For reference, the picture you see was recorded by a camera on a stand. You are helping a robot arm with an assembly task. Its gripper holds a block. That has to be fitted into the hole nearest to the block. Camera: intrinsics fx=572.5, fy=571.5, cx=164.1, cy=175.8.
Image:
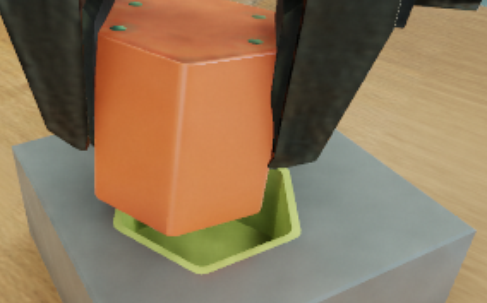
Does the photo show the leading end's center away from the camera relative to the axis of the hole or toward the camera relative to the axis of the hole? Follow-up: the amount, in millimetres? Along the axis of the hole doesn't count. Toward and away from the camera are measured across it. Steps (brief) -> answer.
Leading end at [177, 179], hole at [204, 197]
Gap along the axis ≈ 4.1 mm
Pushed straight in, it lands at [177, 192]
Its miss has a component of 4.6 px away from the camera
Scale that way ≈ 2.57 px/mm
Offset = 4.6 / 2.57 = 1.8 mm
So: 1.8 mm away

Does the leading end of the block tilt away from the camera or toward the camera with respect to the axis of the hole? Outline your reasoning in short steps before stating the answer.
If it were straight, the block would be seen about 52° from end-on
It's seen about 57° from end-on
Its upper end leans 57 - 52 = 5° away from the camera, so its leading end points toward the camera
So: toward

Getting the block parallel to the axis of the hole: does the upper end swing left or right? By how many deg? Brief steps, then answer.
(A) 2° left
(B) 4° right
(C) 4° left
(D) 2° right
Leading end at [177, 179]
30 mm back along its center line: [187, 63]
If it were straight, that would be at [177, 67]
The difference has a component of 9.6 px right
At about 4.69 px/mm, that's 9.6 / 4.69 = 2.0 mm
Its upper end leans asin(2.0 / 30) = 4° that way, so its leading end points left
So: C

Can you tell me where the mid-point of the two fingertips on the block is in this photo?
[183, 126]

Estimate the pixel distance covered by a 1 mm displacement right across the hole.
4.1

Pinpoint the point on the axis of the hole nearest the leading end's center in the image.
[204, 184]
